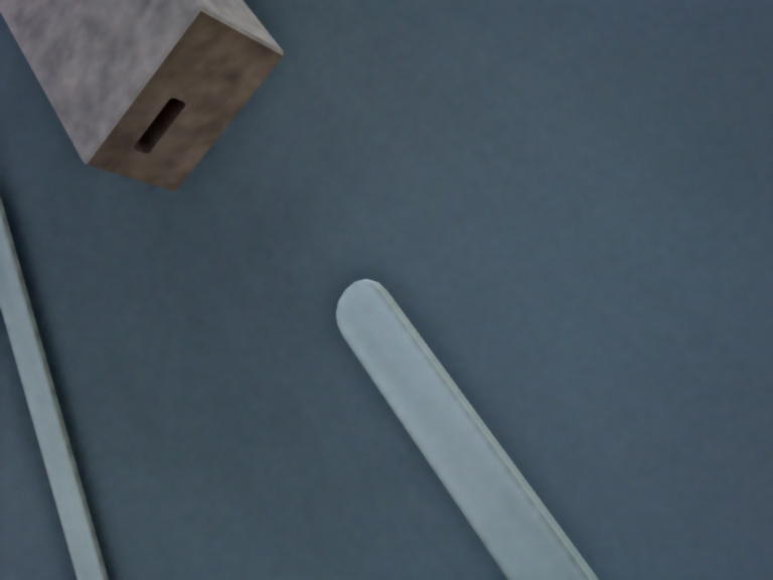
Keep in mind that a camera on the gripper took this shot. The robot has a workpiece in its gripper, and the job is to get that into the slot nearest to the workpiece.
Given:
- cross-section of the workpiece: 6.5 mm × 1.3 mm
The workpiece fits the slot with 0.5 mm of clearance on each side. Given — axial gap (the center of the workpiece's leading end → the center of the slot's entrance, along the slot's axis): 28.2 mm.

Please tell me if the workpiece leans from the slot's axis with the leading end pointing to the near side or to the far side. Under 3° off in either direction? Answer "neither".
neither
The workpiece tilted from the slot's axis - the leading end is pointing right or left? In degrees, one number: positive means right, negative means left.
0
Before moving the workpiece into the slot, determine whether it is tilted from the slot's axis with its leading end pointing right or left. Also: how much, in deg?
0°
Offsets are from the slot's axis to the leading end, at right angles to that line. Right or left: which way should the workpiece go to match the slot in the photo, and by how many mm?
Left, 6.8 mm
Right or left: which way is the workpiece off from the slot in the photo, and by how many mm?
Right, 6.8 mm
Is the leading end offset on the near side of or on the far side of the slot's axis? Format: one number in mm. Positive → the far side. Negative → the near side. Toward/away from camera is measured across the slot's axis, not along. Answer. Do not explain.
3.1
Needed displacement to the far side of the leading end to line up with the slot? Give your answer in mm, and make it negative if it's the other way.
-3.1
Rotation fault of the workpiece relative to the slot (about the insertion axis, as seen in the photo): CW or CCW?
CCW
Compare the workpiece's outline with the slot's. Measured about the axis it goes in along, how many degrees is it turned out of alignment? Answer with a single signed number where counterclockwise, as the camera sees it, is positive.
+8 degrees
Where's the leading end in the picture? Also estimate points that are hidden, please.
(348, 290)
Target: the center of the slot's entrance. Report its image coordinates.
(159, 126)
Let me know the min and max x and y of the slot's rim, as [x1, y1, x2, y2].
[132, 96, 187, 154]
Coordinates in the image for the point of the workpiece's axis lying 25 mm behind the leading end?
(498, 504)
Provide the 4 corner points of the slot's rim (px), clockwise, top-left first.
(171, 96), (187, 103), (148, 154), (132, 148)
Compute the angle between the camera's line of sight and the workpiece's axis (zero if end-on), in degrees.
62°
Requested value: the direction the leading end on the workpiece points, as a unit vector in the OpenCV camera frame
[-0.53, -0.72, 0.45]
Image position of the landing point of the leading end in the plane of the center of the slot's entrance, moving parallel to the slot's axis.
(222, 109)
